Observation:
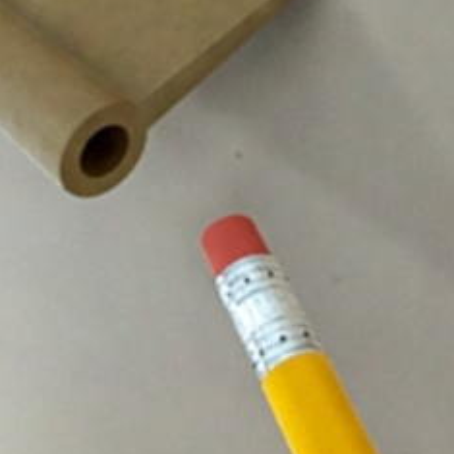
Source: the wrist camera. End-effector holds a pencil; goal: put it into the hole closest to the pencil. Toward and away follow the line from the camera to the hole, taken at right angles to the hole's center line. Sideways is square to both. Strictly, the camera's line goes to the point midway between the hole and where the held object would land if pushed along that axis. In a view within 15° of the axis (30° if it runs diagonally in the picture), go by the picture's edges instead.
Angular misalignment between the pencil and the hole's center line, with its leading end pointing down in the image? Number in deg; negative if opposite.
-21
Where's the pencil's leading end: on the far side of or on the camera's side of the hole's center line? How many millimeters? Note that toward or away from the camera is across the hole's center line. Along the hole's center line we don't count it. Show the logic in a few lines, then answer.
Leading end at (226, 230), hole at (104, 151)
Gap along the axis ≈ 28.7 mm
Pushed straight in, it lands at (83, 113)
Its miss has a component of 40.5 px towards the camera
Scale that way ≈ 4.64 px/mm
Offset = 40.5 / 4.64 = 8.7 mm
=> camera's side, 8.7 mm
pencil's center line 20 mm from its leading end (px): (301, 386)
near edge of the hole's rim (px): (89, 138)
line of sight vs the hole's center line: 50 degrees
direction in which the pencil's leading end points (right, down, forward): [-0.25, -0.65, 0.72]
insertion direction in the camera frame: [-0.56, -0.43, 0.71]
